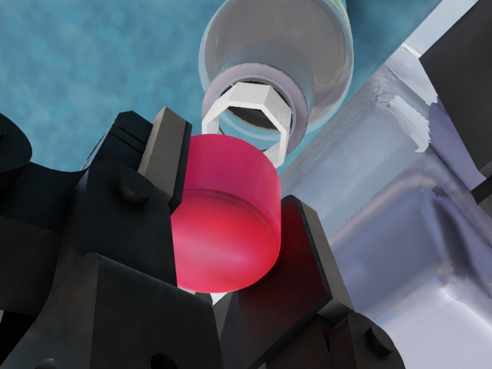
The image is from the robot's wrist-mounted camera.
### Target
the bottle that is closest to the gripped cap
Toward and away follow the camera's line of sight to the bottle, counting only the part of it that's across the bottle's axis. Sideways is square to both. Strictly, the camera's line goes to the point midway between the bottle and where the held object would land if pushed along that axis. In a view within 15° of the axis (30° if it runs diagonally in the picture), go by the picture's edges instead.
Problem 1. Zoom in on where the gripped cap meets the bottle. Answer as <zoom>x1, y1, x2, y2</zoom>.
<zoom>100, 30, 360, 290</zoom>
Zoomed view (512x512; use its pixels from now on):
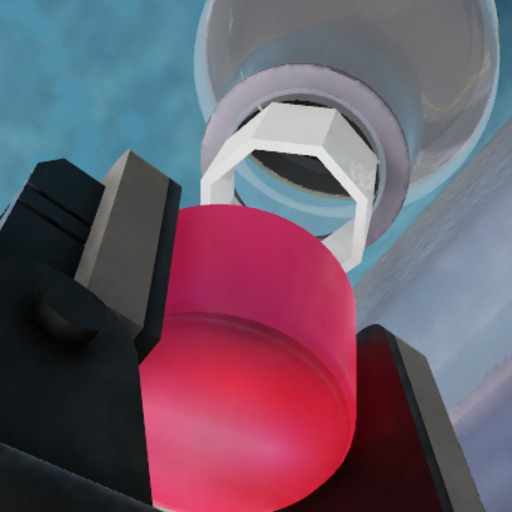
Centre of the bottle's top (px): x=281, y=221
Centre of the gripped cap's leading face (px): x=228, y=313
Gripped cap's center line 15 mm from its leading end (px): x=213, y=400
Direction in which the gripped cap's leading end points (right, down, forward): [0.06, -0.60, 0.80]
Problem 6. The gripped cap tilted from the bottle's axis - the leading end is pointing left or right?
Left
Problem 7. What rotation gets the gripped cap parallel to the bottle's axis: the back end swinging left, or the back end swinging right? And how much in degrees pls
Left, 8.5°
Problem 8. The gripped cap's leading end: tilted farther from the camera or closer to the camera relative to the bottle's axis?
Closer
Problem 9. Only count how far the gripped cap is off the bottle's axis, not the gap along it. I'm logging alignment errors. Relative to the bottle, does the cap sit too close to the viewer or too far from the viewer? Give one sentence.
It sits too far from the viewer.
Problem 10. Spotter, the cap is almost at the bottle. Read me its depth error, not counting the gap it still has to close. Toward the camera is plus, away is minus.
-2 mm
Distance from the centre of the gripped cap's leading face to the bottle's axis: 3 mm
